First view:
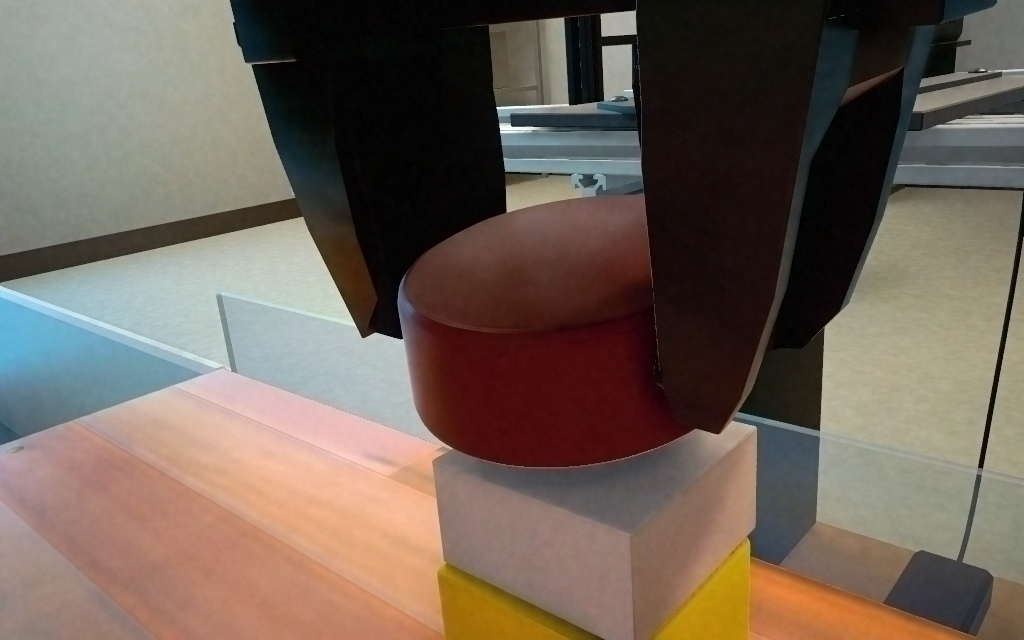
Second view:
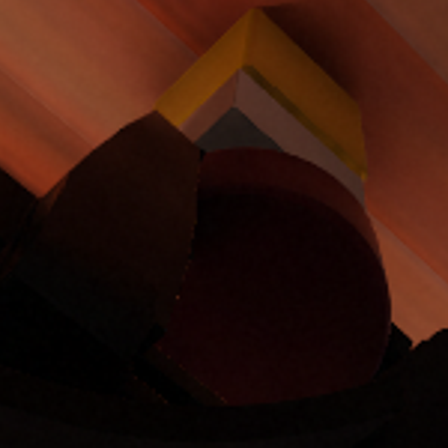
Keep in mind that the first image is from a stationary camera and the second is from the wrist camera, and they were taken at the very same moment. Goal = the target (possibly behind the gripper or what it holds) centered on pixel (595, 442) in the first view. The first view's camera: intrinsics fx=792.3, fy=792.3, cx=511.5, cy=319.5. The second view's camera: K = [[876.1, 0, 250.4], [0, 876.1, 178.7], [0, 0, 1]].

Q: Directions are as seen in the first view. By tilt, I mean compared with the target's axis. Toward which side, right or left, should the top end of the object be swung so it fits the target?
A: right
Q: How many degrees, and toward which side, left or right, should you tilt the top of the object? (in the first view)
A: 5 degrees, right
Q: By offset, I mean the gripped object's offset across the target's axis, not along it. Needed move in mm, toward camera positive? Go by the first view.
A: 3.1 mm
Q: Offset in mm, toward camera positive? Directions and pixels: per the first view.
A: -3.1 mm
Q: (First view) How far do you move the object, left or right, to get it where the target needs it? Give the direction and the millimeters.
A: 1.8 mm right
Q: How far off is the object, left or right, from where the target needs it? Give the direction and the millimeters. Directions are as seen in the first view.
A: 1.8 mm left
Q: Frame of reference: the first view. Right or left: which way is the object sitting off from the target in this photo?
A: left
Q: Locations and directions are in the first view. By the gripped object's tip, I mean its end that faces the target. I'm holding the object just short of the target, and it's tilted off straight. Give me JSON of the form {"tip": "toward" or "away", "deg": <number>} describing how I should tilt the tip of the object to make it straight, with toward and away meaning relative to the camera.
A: {"tip": "toward", "deg": 9}
